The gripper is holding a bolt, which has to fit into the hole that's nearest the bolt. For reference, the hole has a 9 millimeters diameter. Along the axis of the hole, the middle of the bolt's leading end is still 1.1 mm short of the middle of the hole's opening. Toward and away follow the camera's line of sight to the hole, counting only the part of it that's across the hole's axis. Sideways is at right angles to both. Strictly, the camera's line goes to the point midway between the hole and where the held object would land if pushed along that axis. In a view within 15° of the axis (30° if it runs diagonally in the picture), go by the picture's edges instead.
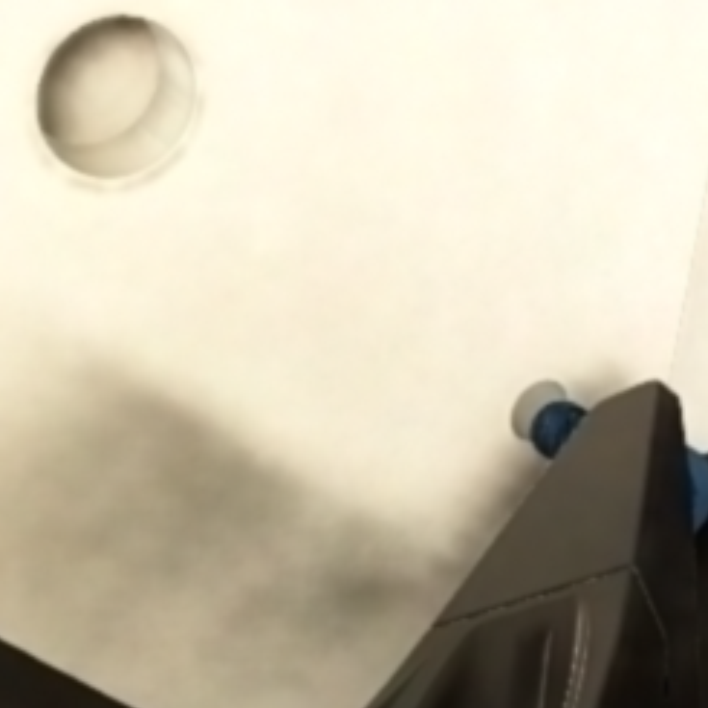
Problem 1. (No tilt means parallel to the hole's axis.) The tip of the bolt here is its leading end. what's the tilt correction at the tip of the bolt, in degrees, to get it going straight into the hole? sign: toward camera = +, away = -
+10°
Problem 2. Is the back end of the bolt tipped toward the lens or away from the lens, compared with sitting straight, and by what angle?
Toward the lens, 10°
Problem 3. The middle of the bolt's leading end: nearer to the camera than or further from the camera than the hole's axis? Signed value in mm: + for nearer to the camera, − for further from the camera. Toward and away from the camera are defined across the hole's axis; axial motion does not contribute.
-3.3
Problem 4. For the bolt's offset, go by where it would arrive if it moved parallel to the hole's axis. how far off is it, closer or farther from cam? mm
farther, 3.3 mm
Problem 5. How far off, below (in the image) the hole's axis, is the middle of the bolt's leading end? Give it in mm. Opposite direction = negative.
+0.3
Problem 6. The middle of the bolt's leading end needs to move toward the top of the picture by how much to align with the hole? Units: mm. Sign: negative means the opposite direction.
+0.3
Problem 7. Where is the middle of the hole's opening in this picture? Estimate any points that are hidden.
(540, 411)
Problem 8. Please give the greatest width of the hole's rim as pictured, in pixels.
67 px
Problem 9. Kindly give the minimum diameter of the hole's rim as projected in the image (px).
48 px
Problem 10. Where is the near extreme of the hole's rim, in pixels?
(520, 395)
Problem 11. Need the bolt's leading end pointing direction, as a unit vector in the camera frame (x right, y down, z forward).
[-0.54, -0.27, 0.80]
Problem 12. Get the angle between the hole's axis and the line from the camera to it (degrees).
44 degrees
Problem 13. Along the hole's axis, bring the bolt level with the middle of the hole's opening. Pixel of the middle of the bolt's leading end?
(552, 424)
